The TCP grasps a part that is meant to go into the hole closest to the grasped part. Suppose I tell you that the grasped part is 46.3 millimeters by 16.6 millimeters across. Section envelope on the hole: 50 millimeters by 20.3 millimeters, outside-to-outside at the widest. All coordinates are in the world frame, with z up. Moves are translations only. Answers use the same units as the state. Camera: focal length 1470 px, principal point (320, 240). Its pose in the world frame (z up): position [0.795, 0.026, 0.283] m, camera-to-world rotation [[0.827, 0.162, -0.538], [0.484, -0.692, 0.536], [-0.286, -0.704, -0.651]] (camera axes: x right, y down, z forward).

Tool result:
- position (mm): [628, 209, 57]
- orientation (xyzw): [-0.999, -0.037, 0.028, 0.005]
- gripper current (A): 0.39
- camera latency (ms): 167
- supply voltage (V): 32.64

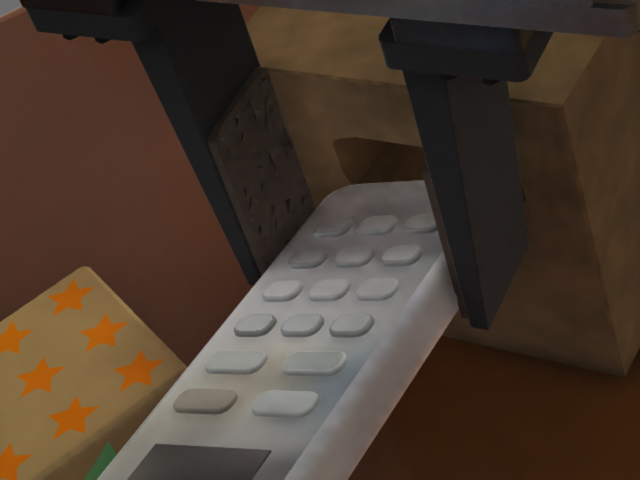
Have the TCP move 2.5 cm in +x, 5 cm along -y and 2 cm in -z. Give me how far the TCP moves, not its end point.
[25, -50, -20]

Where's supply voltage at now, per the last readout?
32.64 V
